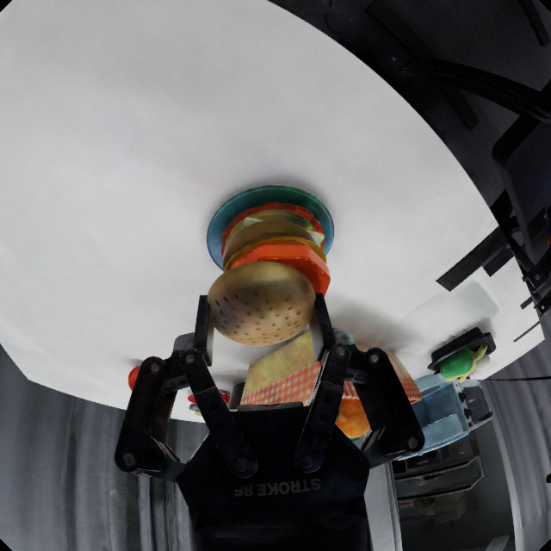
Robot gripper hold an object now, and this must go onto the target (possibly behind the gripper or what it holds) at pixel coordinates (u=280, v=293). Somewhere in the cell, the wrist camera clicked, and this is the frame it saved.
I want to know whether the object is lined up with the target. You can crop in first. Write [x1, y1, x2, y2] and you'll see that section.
[100, 140, 360, 400]
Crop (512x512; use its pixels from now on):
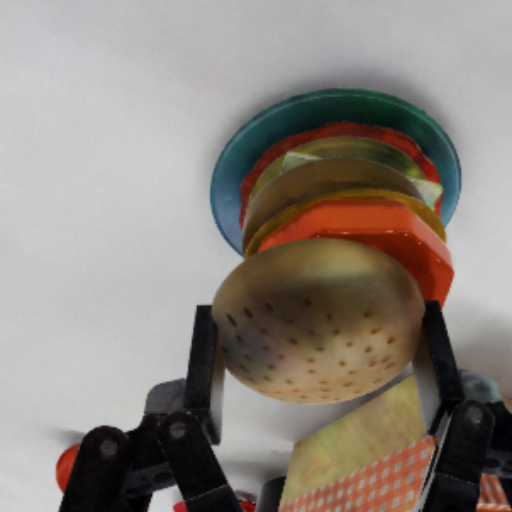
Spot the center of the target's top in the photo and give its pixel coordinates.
[355, 301]
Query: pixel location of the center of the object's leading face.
[316, 316]
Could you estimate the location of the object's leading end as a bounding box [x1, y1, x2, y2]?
[213, 235, 420, 376]
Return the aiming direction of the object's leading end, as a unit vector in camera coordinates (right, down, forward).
[-0.09, -0.69, 0.72]
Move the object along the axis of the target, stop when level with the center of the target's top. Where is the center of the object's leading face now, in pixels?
[316, 309]
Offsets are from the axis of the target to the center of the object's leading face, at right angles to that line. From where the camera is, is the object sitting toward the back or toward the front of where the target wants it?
back
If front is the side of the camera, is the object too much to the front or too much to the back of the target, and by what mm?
Too much to the back, 2 mm.
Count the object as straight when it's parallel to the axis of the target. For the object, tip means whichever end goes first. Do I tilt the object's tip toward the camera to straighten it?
Yes.
